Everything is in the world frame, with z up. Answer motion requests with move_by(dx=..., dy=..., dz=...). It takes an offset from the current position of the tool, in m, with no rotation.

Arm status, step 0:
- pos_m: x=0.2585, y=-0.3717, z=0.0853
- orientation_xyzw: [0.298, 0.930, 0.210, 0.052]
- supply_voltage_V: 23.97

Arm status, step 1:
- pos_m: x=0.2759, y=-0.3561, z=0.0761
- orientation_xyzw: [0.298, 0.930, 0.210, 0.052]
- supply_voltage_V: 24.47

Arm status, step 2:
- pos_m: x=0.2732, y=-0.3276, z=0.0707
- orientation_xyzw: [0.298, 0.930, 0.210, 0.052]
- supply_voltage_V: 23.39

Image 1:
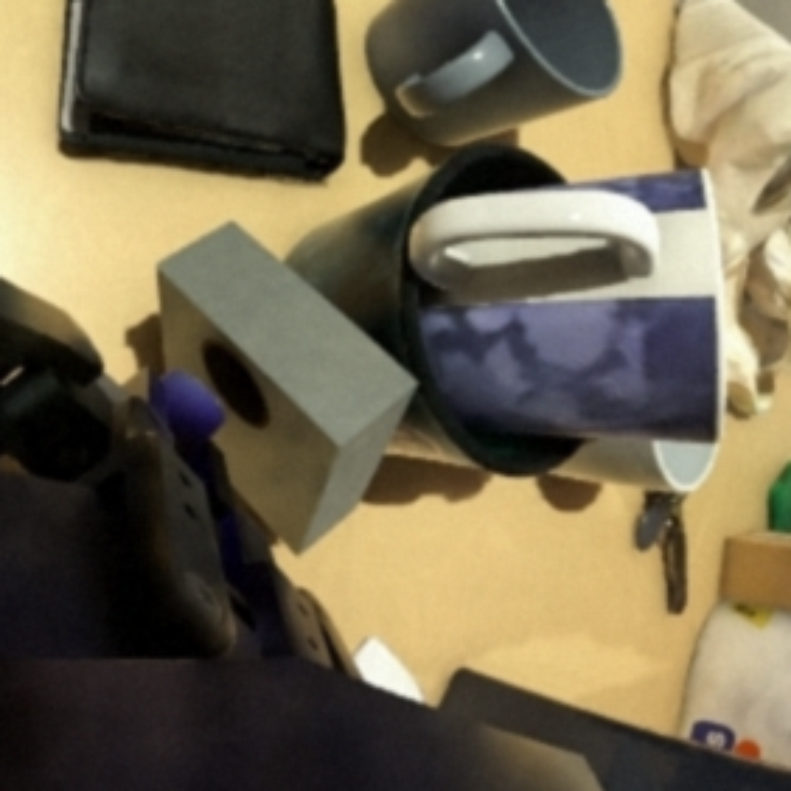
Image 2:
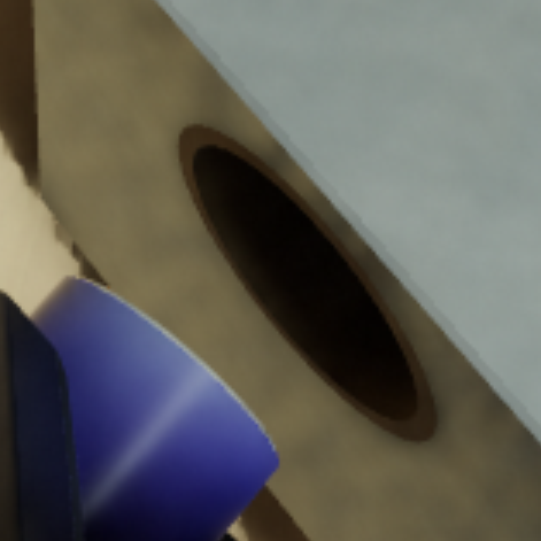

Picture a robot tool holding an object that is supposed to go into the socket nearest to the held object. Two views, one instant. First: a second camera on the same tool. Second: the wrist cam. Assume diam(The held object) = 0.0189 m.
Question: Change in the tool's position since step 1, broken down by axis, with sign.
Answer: x=-0.0027, y=0.0285, z=-0.0054

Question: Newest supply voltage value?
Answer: 23.39 V

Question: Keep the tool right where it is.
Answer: move_by(dx=0.0000, dy=0.0000, dz=0.0000)
